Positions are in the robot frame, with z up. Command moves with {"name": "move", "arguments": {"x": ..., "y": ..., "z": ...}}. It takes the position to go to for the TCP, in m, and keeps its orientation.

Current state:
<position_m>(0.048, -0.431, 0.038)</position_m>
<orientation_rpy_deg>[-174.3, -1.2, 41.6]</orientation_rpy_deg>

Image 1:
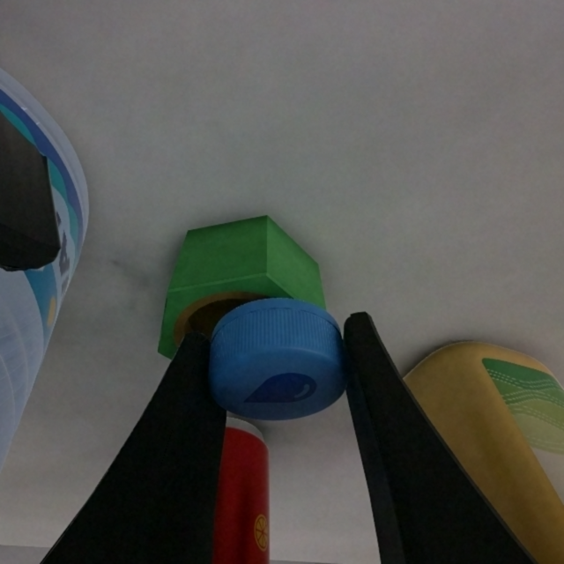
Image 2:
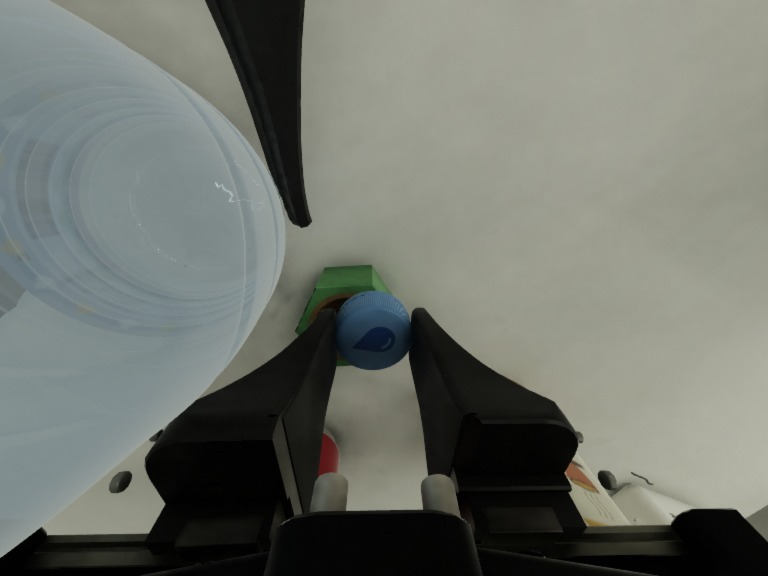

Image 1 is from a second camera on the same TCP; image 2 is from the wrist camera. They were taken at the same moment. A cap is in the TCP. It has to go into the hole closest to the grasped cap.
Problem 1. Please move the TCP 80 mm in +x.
{"name": "move", "arguments": {"x": 0.128, "y": -0.431, "z": 0.038}}

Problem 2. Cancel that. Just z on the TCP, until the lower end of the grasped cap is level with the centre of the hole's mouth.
{"name": "move", "arguments": {"x": 0.048, "y": -0.431, "z": 0.029}}
